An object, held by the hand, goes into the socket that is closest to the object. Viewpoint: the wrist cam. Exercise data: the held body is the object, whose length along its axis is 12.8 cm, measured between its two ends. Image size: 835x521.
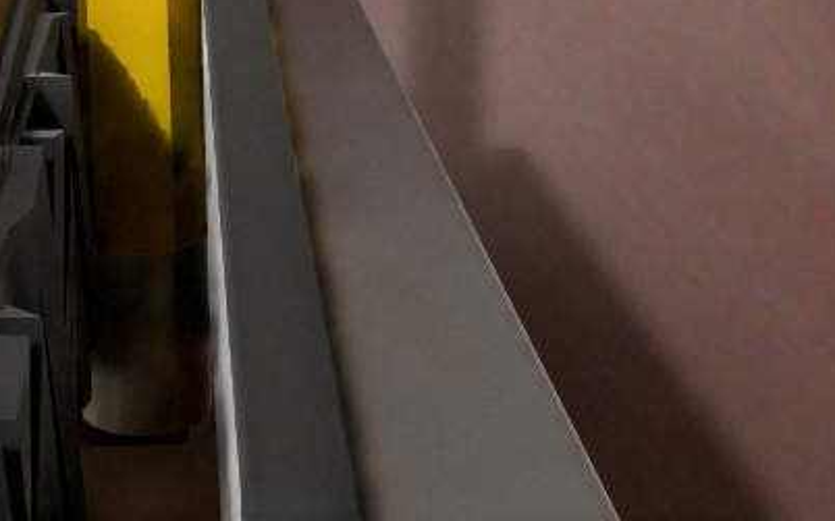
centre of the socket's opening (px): (140, 410)
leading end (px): (147, 407)
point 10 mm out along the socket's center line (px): (135, 246)
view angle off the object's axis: 67°
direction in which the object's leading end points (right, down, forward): [0.03, 0.98, 0.21]
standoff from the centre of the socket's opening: 2 mm
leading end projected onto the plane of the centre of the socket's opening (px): (148, 441)
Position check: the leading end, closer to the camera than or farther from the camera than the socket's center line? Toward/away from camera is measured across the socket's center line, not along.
closer
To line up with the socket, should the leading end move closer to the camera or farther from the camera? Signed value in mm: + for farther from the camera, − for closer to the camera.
+4
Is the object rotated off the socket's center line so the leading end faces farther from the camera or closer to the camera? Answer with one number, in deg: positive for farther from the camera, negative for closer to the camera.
-1
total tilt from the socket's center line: 1°
